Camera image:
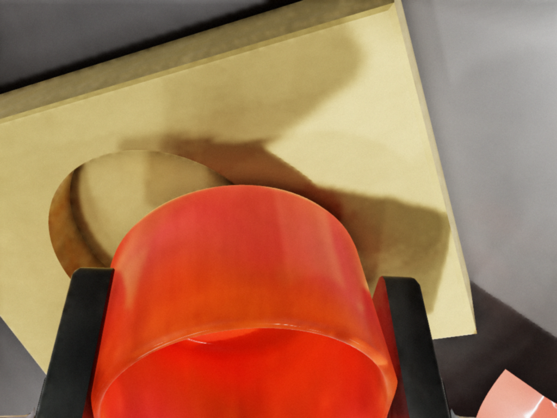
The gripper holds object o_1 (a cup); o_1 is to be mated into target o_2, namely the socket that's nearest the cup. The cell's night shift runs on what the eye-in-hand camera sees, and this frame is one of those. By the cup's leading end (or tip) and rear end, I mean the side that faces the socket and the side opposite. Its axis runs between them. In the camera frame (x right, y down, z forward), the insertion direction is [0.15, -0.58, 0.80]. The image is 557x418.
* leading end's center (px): (235, 271)
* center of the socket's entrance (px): (162, 252)
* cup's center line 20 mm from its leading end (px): (241, 350)
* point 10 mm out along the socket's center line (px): (148, 282)
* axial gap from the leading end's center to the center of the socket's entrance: 6.6 mm
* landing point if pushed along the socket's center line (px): (241, 251)
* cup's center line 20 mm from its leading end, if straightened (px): (214, 342)
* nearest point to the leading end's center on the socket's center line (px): (153, 271)
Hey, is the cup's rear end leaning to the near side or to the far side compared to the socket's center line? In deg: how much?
1 degree to the far side
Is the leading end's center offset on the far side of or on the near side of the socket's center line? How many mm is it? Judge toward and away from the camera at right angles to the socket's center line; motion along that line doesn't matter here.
8.4 mm to the near side
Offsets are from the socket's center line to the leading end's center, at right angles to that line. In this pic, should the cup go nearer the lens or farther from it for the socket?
Farther
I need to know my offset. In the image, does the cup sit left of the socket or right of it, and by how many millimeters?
Right of it, 16.2 mm
